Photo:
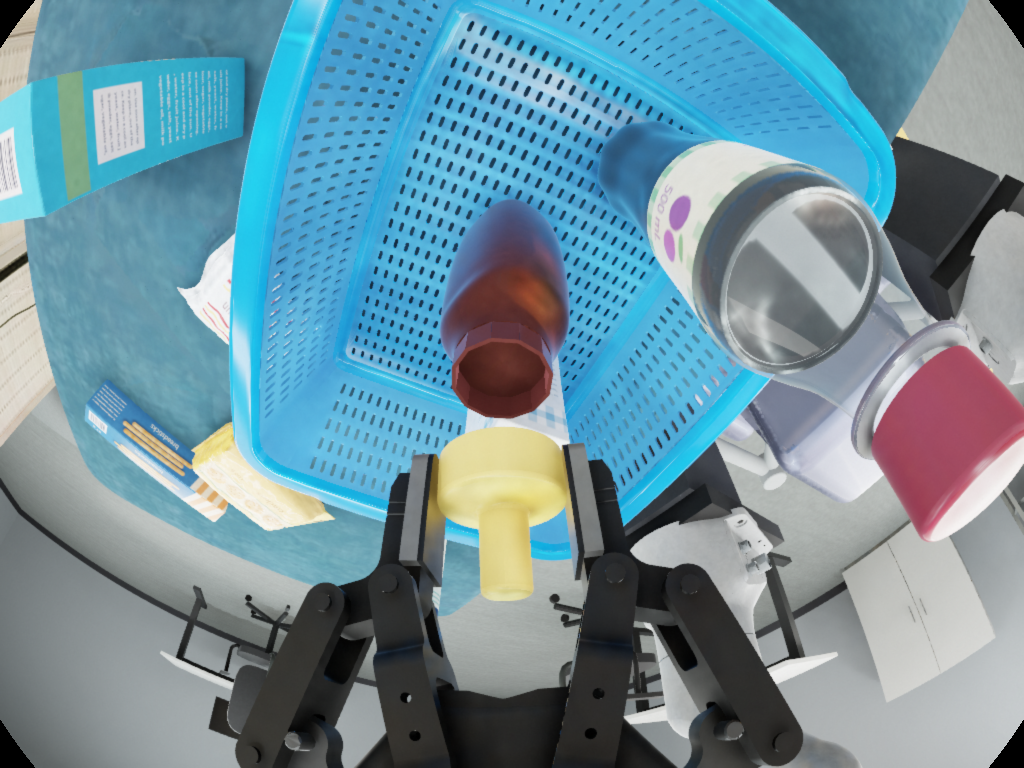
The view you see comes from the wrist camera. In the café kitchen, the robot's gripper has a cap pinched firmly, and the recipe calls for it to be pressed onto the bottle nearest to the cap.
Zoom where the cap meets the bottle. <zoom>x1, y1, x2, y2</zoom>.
<zoom>330, 230, 710, 610</zoom>
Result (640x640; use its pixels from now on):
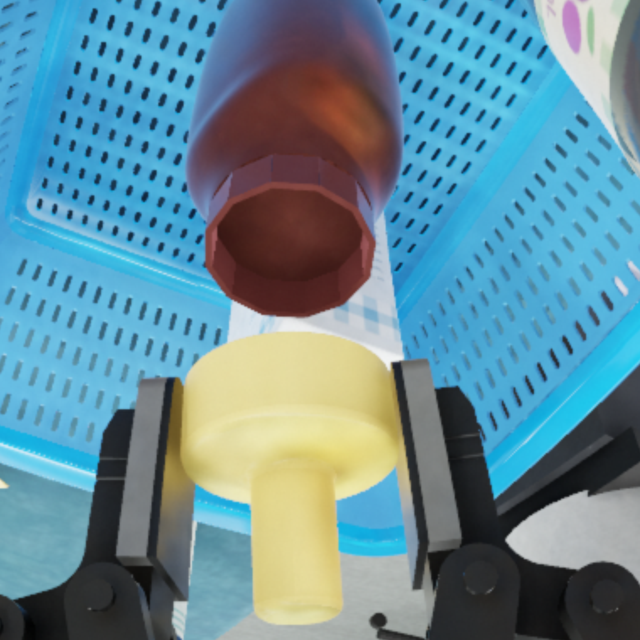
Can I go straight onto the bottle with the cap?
Not yet. Tilt the cap's rear end 4° to the left and 10° nearer to the camera, pivoting on its leading end. Shift the cap 18.0 mm nearer to the camera. Then push it straight on.
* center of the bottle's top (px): (289, 254)
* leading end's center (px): (287, 391)
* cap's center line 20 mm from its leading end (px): (292, 484)
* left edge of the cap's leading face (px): (184, 392)
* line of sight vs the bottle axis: 38°
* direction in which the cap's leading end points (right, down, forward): [-0.05, -0.74, 0.67]
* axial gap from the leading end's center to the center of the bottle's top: 20.1 mm
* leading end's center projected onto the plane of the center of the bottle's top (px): (290, 320)
